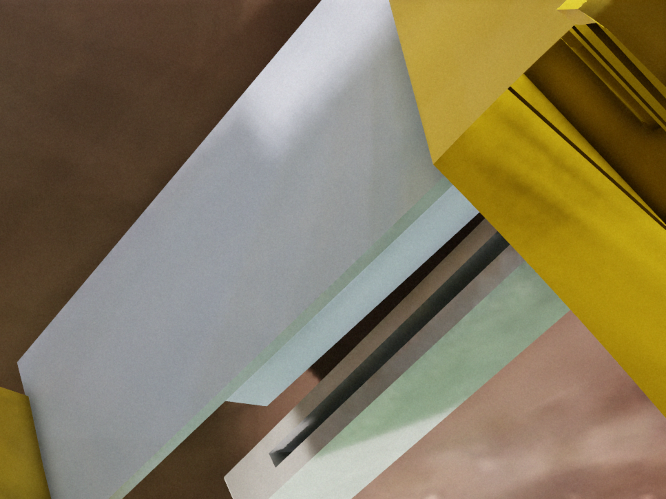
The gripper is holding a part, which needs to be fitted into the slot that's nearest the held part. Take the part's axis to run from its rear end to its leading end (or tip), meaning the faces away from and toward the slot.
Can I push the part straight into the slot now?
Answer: No. Swing the part's rear end 4° toward the bottom of the picture, pivoting on its leading end. Shift the part 8 mm toward the bottom of the picture and 3 mm further from the camera. Then push it straight in.
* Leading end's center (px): [406, 271]
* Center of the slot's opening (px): [401, 335]
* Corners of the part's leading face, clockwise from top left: [262, 397], [581, 103], [588, 112], [266, 406]
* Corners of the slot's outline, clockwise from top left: [268, 453], [560, 169], [573, 184], [275, 467]
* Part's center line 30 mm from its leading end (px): [224, 218]
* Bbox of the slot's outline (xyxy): [268, 169, 573, 467]
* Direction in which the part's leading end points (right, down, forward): [0.66, 0.18, 0.73]
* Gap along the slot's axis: 5 mm
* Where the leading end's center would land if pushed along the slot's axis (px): [428, 275]
